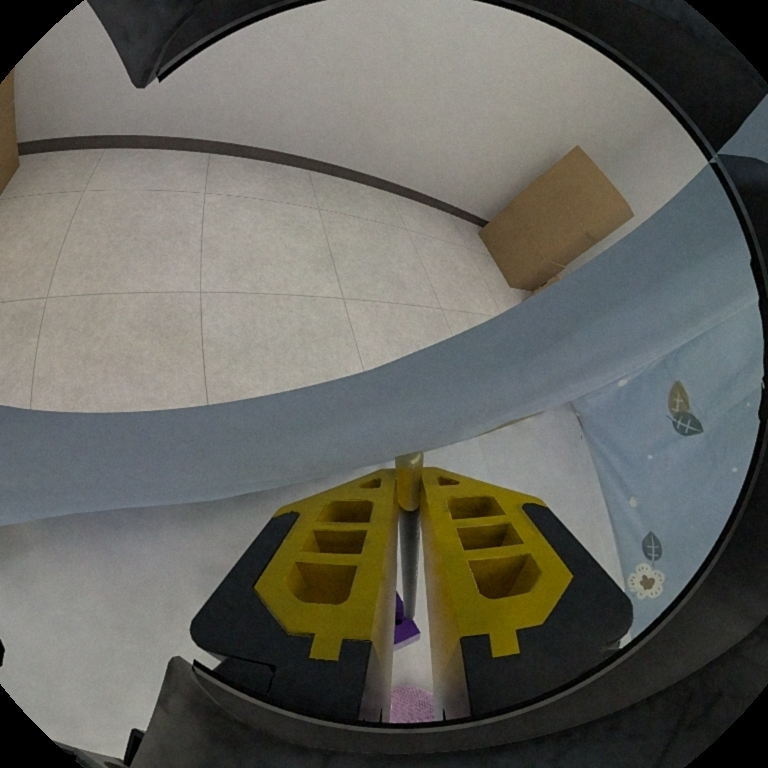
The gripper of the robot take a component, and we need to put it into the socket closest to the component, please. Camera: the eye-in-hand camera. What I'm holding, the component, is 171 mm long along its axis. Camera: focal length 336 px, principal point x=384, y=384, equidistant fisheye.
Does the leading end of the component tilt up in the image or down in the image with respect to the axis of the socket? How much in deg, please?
down, 1 deg

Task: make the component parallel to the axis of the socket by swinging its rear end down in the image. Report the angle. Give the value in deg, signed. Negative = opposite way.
+1

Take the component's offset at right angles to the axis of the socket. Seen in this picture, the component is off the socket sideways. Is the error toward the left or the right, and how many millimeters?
Toward the right, 8.5 mm
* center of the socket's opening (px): x=396, y=618
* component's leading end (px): x=409, y=615
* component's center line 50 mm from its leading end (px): x=409, y=595
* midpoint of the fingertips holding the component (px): x=408, y=481
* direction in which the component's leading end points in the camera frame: [0.06, 0.79, 0.61]
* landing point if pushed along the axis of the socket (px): x=409, y=616
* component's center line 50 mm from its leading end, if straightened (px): x=408, y=597
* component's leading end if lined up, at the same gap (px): x=396, y=617
